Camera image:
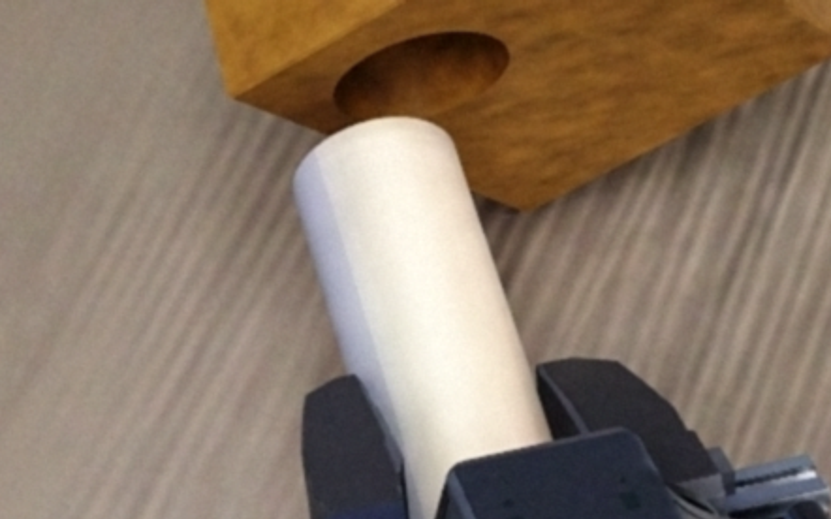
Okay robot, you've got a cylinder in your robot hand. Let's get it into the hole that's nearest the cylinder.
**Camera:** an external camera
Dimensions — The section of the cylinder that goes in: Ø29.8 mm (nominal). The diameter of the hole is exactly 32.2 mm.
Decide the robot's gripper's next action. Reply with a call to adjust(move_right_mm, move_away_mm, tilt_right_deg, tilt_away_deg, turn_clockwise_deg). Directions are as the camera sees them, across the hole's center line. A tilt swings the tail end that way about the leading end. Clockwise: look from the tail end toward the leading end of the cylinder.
adjust(12.3, -2.9, -2, 9, 0)
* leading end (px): (373, 166)
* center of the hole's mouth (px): (421, 78)
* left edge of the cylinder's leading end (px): (291, 191)
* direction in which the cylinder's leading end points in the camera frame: [-0.25, -0.82, 0.52]
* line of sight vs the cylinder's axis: 56°
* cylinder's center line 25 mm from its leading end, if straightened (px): (406, 294)
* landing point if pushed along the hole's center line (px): (356, 103)
